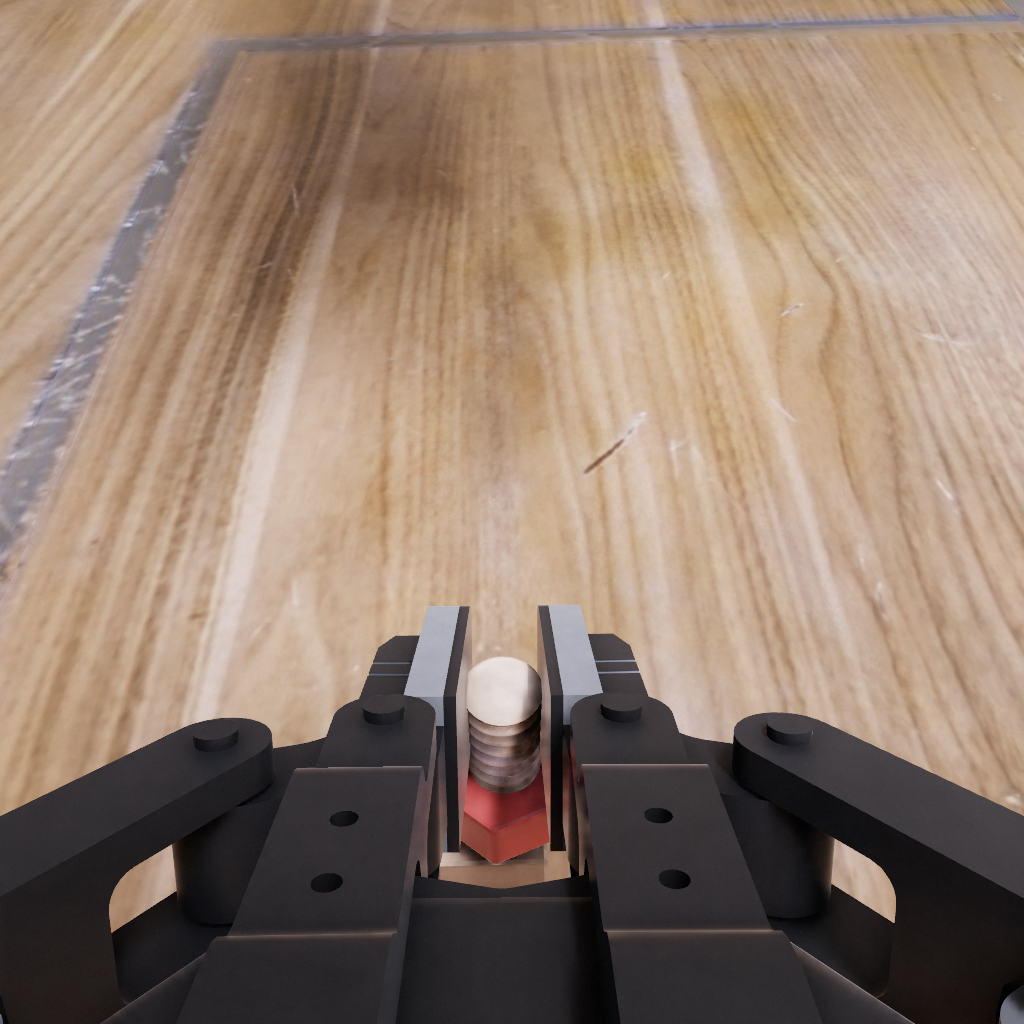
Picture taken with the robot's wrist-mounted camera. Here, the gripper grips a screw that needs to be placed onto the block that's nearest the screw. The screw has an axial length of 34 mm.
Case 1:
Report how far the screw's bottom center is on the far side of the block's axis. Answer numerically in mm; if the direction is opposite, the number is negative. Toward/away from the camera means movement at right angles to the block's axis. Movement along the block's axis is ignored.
-5.4
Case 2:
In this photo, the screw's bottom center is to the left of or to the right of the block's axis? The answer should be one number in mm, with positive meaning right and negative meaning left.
+7.2
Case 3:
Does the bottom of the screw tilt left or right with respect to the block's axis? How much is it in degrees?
left, 1.5 degrees
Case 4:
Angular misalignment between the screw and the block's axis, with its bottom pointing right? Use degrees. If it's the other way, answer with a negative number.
-1.5
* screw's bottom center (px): (504, 795)
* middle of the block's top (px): (462, 784)
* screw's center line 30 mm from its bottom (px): (502, 700)
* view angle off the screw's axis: 27.5 degrees
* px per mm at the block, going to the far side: 5.0
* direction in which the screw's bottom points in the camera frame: [0.00, 0.69, 0.72]
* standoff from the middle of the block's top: 4.2 mm
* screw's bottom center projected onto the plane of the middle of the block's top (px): (505, 807)
